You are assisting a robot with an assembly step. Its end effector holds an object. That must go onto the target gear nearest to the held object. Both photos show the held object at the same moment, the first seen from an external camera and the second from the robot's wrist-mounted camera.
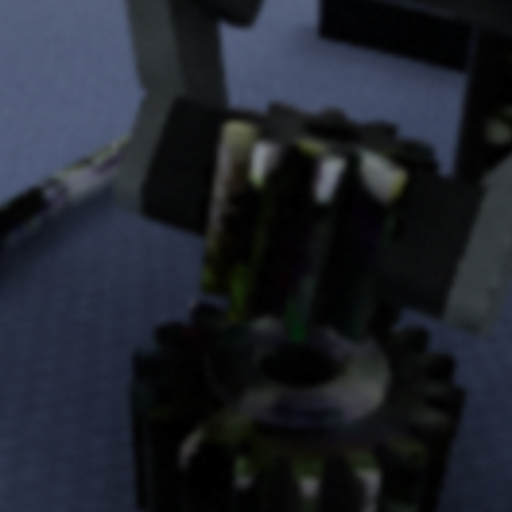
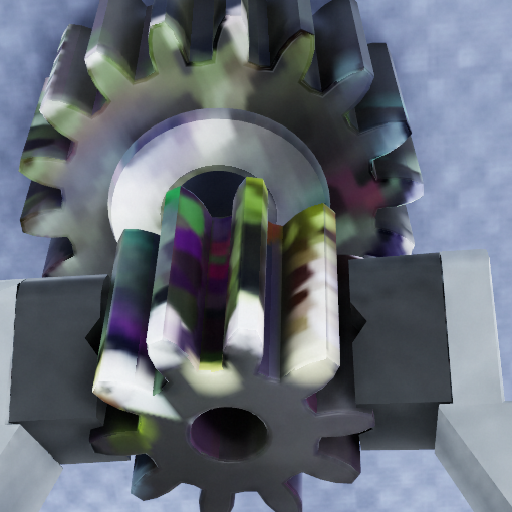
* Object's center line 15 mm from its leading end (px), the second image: (232, 366)
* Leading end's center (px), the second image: (238, 277)
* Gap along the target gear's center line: 8.7 mm
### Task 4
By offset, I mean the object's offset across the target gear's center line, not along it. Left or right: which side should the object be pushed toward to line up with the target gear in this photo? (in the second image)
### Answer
left
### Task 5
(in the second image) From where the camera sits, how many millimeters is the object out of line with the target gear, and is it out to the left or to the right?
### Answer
2.4 mm, to the right
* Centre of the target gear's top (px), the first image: (299, 359)
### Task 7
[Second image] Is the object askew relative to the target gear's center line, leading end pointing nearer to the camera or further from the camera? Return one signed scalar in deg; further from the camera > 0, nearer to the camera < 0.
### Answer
-8
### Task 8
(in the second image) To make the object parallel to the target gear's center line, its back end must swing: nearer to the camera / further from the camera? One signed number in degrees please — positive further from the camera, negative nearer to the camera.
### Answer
-8
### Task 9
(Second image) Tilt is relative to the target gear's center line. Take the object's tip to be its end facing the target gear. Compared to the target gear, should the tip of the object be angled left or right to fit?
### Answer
Left.
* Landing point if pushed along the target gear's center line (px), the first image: (297, 343)
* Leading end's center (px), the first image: (301, 294)
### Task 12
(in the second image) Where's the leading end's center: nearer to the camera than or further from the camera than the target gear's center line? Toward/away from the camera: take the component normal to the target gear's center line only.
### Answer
Further
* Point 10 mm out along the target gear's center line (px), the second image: (217, 260)
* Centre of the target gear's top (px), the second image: (218, 216)
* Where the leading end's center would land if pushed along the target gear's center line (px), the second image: (238, 239)
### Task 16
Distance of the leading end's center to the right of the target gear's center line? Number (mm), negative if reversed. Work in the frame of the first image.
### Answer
-0.5
